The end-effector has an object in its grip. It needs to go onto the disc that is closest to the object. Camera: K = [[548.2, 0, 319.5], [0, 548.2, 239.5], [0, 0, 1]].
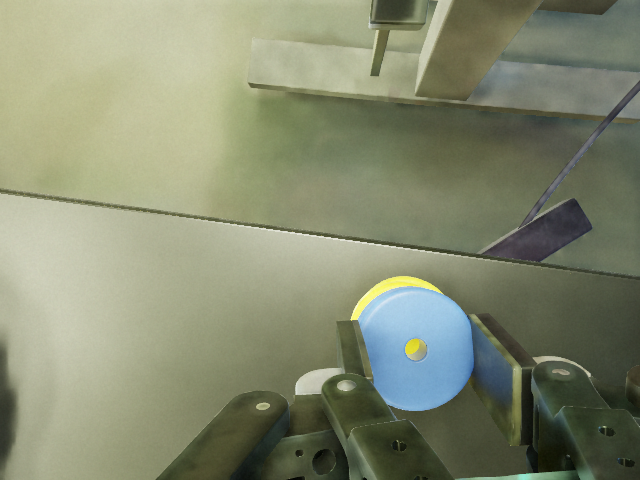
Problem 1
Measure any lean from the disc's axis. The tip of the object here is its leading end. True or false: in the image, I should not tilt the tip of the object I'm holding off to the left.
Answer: True
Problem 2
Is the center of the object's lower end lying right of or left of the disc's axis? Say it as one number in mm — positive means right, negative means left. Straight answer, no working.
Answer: 0
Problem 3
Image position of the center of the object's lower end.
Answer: (409, 343)
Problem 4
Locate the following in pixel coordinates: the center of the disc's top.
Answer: (401, 334)
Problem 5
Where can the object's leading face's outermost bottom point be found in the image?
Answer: (409, 402)
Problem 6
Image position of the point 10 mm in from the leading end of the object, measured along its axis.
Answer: (415, 349)
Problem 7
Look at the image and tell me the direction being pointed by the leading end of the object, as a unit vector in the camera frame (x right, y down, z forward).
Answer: [-0.04, 0.03, 1.00]
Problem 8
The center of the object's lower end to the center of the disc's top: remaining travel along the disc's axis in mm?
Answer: Can't tell exactly when looking along the axis: about 3 to 24 mm. A look from the side would help.
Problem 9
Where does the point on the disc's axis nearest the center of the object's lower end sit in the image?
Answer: (407, 344)
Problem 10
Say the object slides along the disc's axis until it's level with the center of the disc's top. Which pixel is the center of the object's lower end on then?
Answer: (402, 334)
